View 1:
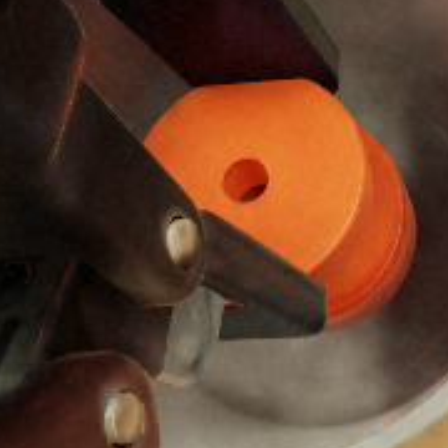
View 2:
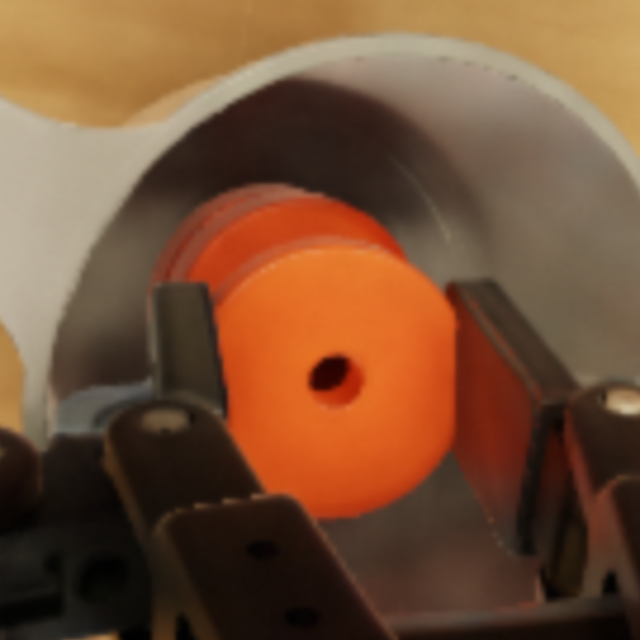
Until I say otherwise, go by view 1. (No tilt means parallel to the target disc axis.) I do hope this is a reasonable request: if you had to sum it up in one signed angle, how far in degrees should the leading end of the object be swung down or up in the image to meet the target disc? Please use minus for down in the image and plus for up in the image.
+8°

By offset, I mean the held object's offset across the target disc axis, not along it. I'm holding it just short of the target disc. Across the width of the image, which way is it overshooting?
To the left.

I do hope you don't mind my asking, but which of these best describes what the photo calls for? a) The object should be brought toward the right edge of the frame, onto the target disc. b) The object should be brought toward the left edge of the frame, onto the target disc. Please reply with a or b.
a

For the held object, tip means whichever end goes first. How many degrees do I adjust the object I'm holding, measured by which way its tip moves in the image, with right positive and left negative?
3°
